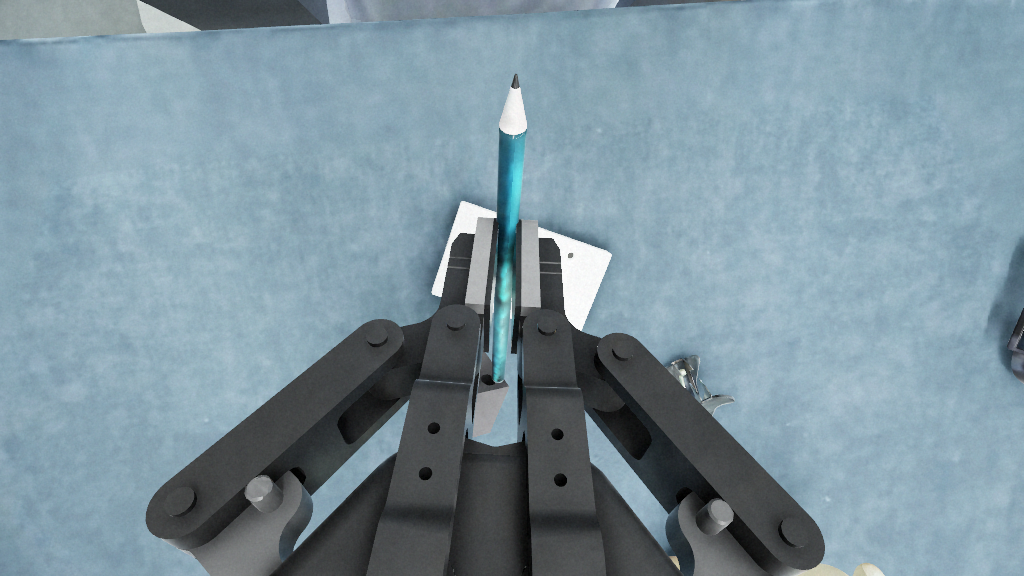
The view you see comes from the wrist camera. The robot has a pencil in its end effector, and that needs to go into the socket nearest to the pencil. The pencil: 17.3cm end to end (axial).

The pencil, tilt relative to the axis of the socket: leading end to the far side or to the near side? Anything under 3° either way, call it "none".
Far side
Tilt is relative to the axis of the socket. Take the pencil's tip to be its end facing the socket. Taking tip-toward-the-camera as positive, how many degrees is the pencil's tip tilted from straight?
-27.5 degrees
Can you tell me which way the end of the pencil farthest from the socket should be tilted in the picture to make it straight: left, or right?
Right
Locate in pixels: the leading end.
(498, 377)
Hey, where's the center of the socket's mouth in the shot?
(488, 379)
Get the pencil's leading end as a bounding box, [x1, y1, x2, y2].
[491, 371, 504, 383]
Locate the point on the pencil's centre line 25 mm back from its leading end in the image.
(499, 357)
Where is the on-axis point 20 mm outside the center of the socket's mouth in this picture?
(499, 351)
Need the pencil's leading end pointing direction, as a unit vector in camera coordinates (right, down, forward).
[-0.05, 0.54, 0.84]
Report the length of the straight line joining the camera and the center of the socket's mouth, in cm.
25.8 cm
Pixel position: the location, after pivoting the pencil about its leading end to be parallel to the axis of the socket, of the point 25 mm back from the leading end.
(512, 341)
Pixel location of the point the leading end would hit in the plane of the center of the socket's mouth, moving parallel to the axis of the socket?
(496, 380)
